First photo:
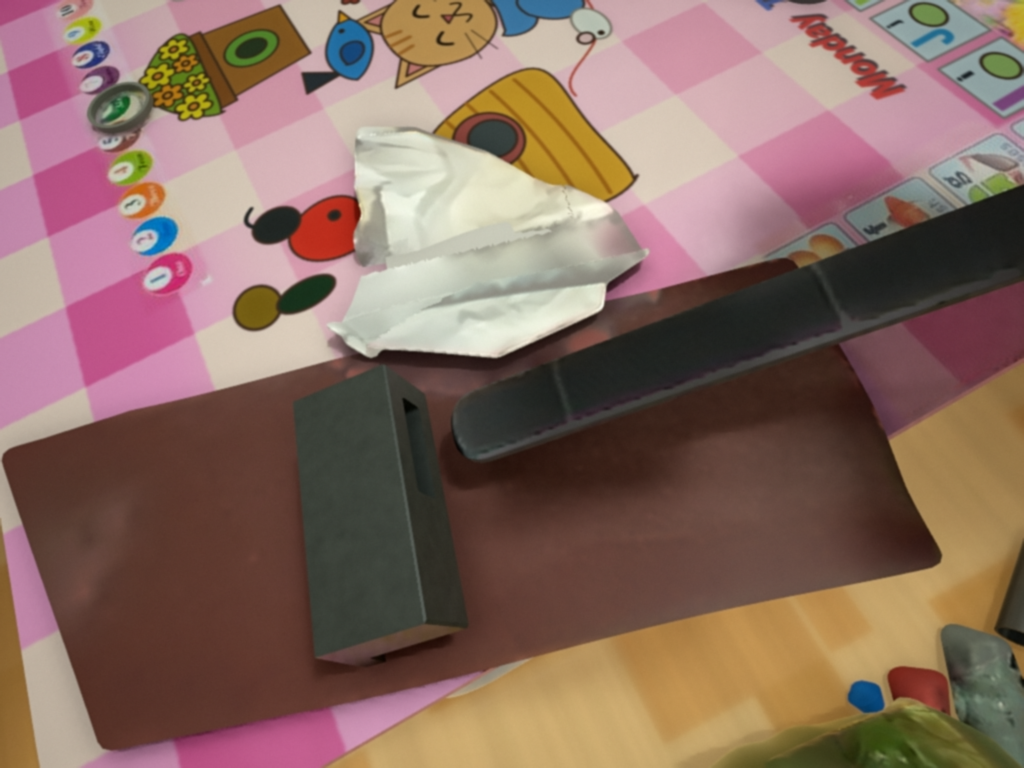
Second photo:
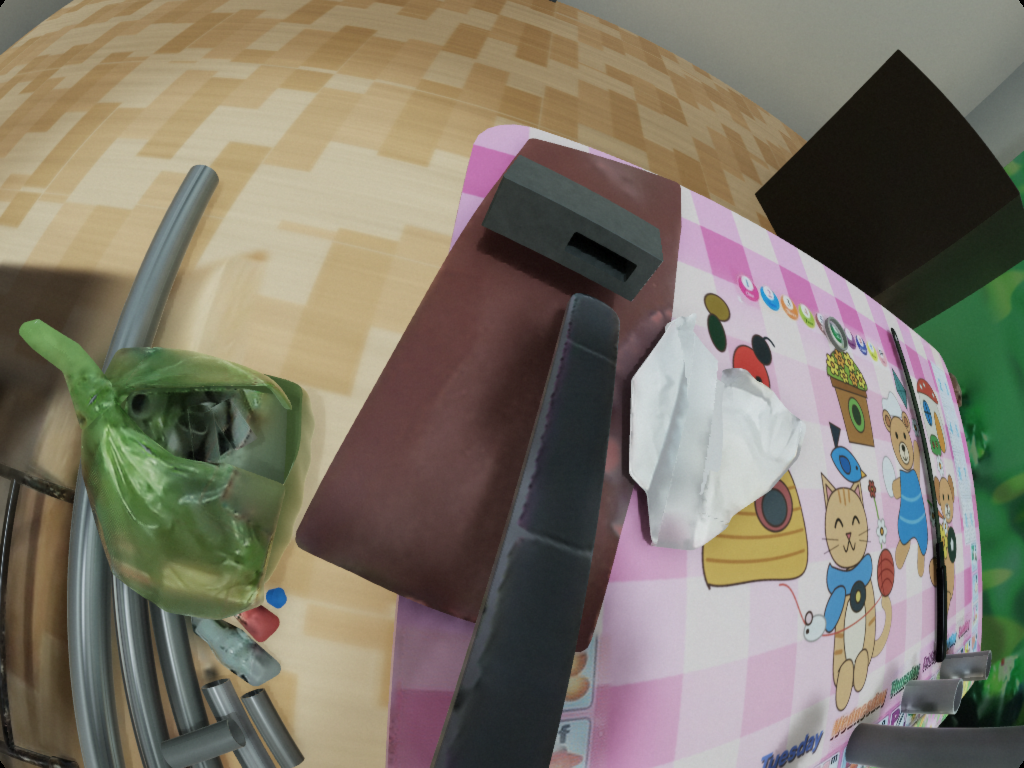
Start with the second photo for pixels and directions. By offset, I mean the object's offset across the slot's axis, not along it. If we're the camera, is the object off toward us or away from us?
away from us
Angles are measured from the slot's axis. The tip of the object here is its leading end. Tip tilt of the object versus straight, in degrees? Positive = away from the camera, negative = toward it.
+4°
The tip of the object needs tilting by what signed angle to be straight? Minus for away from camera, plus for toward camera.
+4°
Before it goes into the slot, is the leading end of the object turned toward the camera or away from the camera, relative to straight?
away
